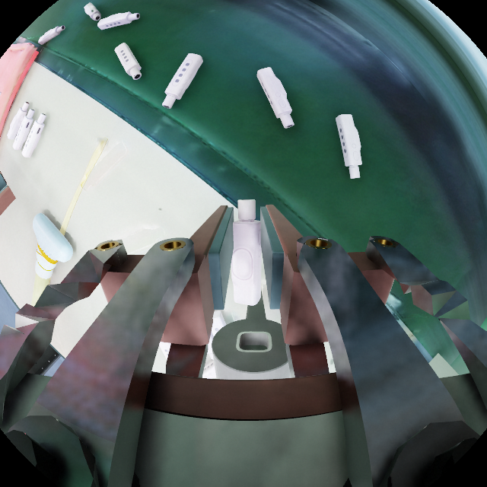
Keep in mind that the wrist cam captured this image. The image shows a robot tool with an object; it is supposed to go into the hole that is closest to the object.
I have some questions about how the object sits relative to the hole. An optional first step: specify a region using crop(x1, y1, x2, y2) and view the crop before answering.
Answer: crop(160, 210, 330, 380)
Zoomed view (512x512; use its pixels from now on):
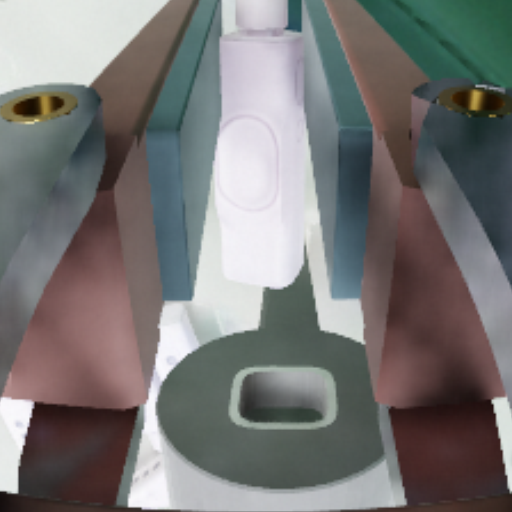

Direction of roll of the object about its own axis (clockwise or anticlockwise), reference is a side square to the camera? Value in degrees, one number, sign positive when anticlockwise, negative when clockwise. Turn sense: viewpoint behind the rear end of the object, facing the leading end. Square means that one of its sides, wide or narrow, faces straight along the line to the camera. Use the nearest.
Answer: -20.8
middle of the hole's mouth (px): [283, 396]

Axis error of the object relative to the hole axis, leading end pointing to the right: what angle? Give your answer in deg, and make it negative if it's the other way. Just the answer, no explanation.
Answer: -0.4
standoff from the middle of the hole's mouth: 21.1 mm
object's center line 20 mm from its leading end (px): [262, 175]
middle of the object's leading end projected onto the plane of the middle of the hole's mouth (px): [265, 357]

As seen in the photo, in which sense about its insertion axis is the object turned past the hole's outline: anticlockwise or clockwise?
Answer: clockwise

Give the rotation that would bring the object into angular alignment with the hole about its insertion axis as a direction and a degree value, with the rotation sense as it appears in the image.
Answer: anticlockwise 18.2 deg

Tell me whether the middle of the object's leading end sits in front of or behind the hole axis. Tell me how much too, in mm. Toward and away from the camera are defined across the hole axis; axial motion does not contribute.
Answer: behind, 12.7 mm

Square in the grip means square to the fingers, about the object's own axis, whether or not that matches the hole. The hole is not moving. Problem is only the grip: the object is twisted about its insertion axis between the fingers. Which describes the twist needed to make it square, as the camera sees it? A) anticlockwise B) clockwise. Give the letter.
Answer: A

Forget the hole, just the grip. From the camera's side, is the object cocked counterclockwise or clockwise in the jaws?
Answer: clockwise
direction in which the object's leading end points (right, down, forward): [0.02, 0.97, 0.25]
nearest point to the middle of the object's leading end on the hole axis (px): [283, 306]
